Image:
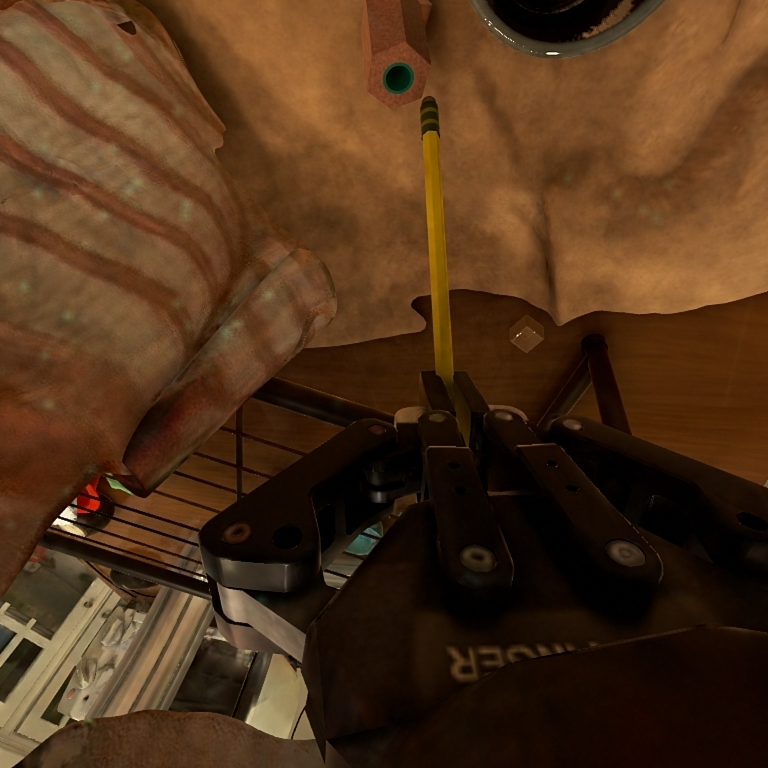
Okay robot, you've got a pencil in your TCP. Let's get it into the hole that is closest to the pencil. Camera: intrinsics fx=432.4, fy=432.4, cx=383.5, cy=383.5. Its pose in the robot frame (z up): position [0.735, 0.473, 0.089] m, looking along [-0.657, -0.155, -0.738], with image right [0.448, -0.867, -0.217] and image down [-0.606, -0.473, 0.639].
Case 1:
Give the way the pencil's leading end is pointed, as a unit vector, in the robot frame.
[0.46, 0.47, -0.75]

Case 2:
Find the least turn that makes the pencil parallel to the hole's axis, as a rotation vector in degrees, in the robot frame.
[-2, 9, 4]

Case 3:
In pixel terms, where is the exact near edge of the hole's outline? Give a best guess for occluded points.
(396, 66)

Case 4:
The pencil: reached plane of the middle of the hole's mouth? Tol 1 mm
Yes

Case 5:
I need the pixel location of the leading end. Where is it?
(428, 100)

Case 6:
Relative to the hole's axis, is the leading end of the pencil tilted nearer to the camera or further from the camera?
Nearer

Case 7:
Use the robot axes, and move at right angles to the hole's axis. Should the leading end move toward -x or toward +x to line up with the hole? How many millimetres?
+x, 1.8 mm

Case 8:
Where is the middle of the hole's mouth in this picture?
(398, 78)

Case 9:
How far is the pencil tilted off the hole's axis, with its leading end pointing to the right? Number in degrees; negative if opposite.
5

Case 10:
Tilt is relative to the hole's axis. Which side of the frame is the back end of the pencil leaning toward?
Left

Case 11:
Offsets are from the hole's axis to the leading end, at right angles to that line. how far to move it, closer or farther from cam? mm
closer, 12.4 mm

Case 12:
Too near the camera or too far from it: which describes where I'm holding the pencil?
Too far from it.

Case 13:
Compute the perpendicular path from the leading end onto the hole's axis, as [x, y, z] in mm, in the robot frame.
[1.8, 14.1, 8.5]

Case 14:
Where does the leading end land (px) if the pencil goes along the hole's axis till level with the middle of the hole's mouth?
(428, 100)

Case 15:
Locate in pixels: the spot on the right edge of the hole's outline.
(410, 75)

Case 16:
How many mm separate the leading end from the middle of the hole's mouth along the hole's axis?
0.4 mm
